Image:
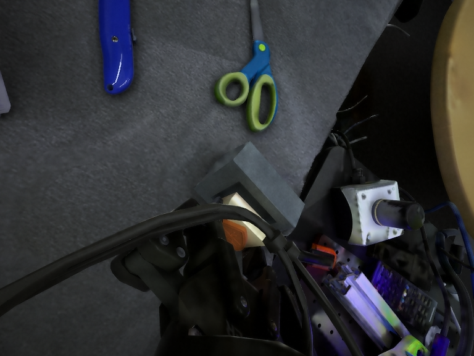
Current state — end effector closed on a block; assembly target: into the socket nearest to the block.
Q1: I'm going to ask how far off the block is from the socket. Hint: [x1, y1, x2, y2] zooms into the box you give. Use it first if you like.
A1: [170, 160, 290, 280]
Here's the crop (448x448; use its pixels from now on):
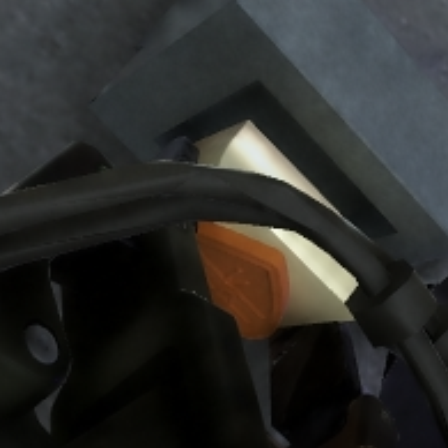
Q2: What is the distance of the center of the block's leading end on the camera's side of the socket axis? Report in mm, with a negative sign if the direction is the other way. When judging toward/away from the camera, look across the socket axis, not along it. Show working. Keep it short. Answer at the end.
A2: Leading end at (254, 211), socket at (267, 182)
Gap along the axis ≈ 7.1 mm
Pushed straight in, it lands at (266, 192)
Its miss has a component of 7.8 px away from the camera
Scale that way ≈ 2.1 px/mm
Offset = 7.8 / 2.1 = 3.7 mm
Final answer: -3.7
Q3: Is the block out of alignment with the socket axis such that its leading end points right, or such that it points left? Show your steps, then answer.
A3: Leading end at (254, 211)
20 mm back along its center line: (220, 272)
If it were straight, that would be at (215, 269)
The difference has a component of 5.7 px right
At about 4.09 px/mm, that's 5.7 / 4.09 = 1.4 mm
Its rear end leans asin(1.4 / 20) = 4° that way, so its leading end points left
Final answer: left
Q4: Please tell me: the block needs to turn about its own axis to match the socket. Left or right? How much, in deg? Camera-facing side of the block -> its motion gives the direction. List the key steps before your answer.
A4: Across its leading end, its midline runs from (187, 145) to (316, 273)
Matched to the socket, that would run from (184, 146) to (320, 272)
So it's rolled about 3° right
Final answer: left, 3°
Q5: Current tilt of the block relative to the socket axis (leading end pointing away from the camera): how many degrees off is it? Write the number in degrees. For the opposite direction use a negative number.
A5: 0
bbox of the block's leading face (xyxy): [135, 118, 386, 284]
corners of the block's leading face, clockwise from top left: (135, 167), (248, 118), (386, 259), (258, 284)
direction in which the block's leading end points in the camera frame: [0.42, -0.64, 0.64]
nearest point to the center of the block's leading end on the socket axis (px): (254, 202)
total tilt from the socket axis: 4°
